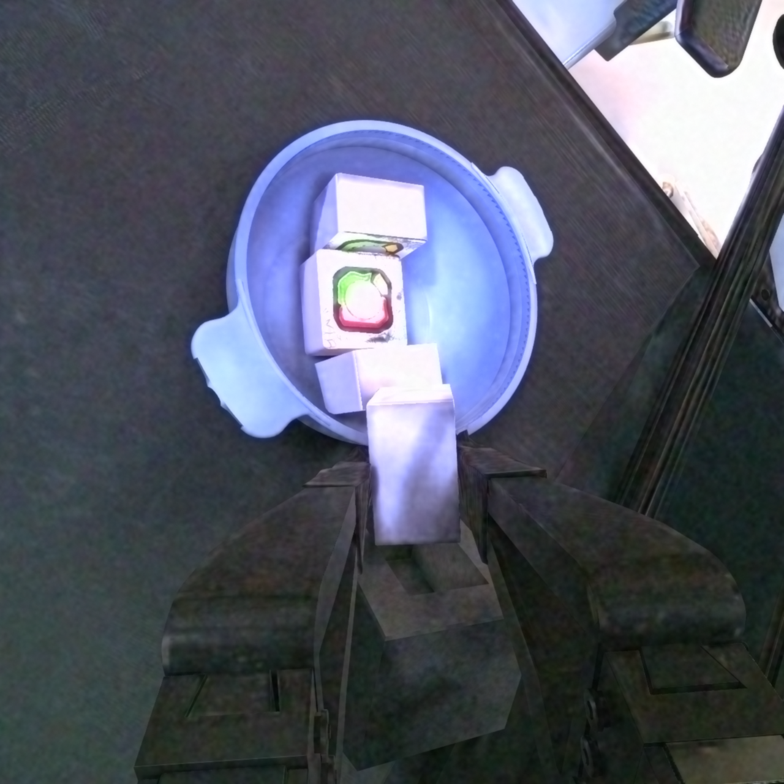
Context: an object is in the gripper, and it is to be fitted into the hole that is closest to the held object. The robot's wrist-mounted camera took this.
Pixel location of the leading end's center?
(419, 519)
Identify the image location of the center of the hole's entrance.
(416, 542)
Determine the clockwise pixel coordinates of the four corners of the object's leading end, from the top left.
(387, 499), (455, 497), (461, 545), (375, 548)
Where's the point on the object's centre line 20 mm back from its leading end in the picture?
(415, 451)
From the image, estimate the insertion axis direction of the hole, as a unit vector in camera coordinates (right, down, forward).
[-0.17, 0.93, 0.32]
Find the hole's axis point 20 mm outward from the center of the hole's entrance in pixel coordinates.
(429, 481)
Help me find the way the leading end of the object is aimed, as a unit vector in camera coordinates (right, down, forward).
[0.06, 0.99, 0.12]
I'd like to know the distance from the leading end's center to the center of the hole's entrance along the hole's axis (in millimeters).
6.4
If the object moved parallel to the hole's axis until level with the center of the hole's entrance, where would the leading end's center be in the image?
(415, 538)
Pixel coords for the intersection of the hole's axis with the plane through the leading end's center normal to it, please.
(420, 523)
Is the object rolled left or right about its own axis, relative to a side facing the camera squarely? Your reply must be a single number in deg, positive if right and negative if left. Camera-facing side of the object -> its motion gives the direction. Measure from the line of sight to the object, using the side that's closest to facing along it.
-2.5
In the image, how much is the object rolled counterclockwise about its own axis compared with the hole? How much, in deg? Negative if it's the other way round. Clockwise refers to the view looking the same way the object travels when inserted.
-28.0
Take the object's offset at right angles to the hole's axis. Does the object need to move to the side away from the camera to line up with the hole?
No
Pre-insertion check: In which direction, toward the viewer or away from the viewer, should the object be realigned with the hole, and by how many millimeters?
Toward the viewer, 1.6 mm
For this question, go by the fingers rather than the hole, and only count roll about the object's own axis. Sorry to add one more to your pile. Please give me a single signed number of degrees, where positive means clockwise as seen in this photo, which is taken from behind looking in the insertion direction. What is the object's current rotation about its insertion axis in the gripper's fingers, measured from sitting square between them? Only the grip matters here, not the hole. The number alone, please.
5.9
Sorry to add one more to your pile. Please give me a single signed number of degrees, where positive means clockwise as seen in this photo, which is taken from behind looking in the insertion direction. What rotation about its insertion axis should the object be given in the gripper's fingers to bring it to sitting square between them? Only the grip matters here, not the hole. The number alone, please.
-5.9
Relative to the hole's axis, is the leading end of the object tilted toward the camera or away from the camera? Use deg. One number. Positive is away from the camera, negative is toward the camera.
-10.1
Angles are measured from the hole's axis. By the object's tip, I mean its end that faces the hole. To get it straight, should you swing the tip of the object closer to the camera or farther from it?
farther
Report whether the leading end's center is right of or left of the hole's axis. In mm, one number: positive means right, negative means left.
-0.5
